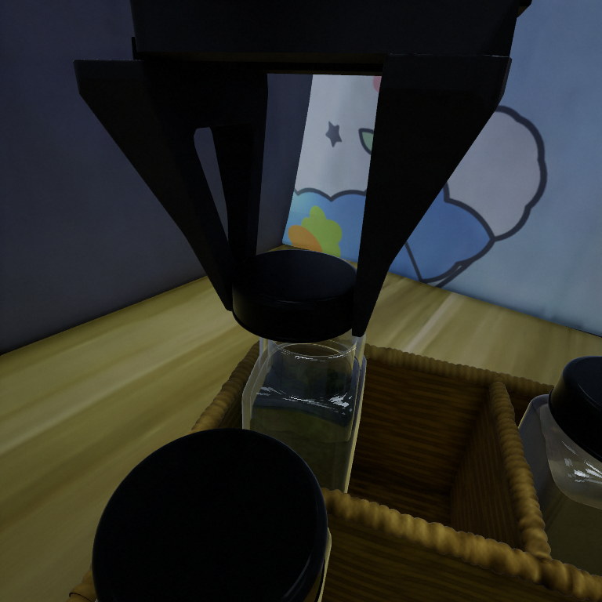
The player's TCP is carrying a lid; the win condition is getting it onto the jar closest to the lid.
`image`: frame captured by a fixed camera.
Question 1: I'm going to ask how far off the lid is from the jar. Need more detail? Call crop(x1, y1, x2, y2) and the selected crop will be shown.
crop(150, 110, 410, 370)
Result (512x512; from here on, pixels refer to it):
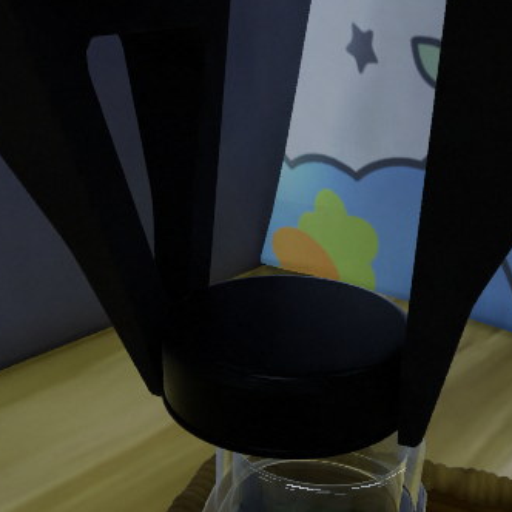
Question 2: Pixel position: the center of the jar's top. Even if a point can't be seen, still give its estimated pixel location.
(322, 428)
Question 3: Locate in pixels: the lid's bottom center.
(288, 388)
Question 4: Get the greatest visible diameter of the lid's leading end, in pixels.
252
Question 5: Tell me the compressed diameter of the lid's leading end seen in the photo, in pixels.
126
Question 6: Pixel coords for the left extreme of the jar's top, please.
(218, 419)
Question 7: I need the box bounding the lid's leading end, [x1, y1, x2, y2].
[162, 334, 413, 461]
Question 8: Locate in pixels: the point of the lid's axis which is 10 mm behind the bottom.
(290, 337)
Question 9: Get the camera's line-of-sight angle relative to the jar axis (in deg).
58
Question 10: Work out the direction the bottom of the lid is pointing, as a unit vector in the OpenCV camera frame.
[-0.04, 0.88, 0.48]
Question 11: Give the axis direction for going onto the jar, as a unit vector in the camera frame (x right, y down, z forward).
[-0.07, 0.88, 0.47]
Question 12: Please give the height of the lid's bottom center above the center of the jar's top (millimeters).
8
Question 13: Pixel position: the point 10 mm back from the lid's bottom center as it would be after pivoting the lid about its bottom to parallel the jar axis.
(291, 337)
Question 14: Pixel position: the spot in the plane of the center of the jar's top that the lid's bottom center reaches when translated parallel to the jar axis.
(285, 426)
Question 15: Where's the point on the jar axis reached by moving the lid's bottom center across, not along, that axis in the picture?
(325, 391)
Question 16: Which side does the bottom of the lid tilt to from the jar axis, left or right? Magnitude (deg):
2° right
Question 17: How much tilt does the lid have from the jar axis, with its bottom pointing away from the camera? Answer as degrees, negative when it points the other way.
+1
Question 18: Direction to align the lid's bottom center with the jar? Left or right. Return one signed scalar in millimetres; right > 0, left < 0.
+7
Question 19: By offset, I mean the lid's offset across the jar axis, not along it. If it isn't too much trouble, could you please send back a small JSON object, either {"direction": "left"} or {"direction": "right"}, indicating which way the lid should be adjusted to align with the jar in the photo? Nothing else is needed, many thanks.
{"direction": "right"}
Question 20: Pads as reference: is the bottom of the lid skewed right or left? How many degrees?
0°
